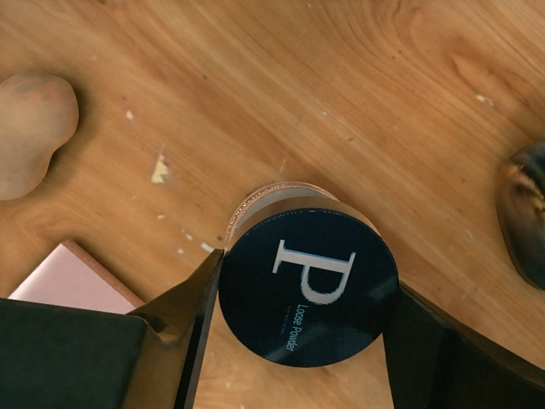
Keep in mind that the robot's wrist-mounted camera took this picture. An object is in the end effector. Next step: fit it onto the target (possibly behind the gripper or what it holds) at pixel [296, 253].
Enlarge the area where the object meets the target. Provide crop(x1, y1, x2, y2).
crop(160, 109, 460, 409)
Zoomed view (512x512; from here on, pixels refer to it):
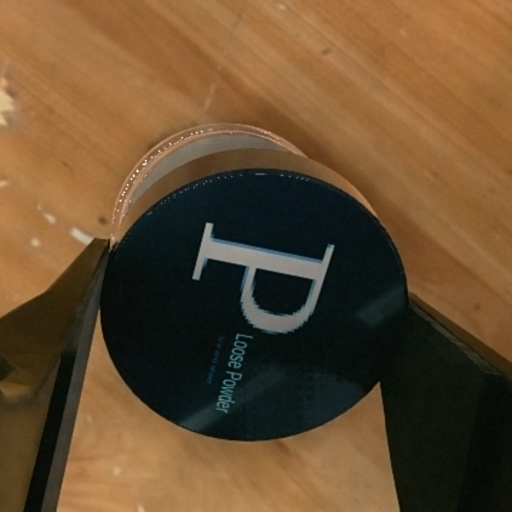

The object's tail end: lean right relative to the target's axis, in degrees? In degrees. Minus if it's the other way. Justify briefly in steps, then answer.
Leading end at (248, 283)
10 mm back along its center line: (252, 306)
If it were straight, that would be at (257, 294)
The difference has a component of 4.2 px left
At about 4.66 px/mm, that's 4.2 / 4.66 = 0.9 mm
Its tail end leans asin(0.9 / 10) = 5° that way, so its leading end points right
Answer: -5

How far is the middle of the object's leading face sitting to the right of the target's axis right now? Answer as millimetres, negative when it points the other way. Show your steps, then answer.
Leading end at (248, 283), target at (233, 247)
Gap along the axis ≈ 16.9 mm
Pushed straight on, it lands at (236, 267)
Its miss has a component of 2.7 px right
Scale that way ≈ 3.97 px/mm
Offset = 2.7 / 3.97 = 0.7 mm
Answer: 0.7

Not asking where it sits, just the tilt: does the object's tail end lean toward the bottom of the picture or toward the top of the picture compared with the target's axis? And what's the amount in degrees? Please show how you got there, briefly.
Leading end at (248, 283)
10 mm back along its center line: (252, 306)
If it were straight, that would be at (257, 294)
The difference has a component of 12.3 px toward the bottom of the picture
At about 4.68 px/mm, that's 12.3 / 4.68 = 2.6 mm
Its tail end leans asin(2.6 / 10) = 15° that way, so its leading end points toward the top of the picture
Answer: 15° down

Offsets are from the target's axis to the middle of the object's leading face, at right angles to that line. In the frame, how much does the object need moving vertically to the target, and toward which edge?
5.2 mm, toward the top edge

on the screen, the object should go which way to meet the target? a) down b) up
b

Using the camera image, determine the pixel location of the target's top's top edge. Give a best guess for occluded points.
(234, 130)

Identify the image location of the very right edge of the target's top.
(346, 244)

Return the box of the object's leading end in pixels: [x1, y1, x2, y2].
[106, 147, 390, 402]

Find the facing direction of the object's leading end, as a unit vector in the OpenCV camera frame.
[-0.01, -0.32, 0.95]

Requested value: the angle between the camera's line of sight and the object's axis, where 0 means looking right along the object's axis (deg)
29

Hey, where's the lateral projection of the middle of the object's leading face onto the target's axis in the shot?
(245, 260)
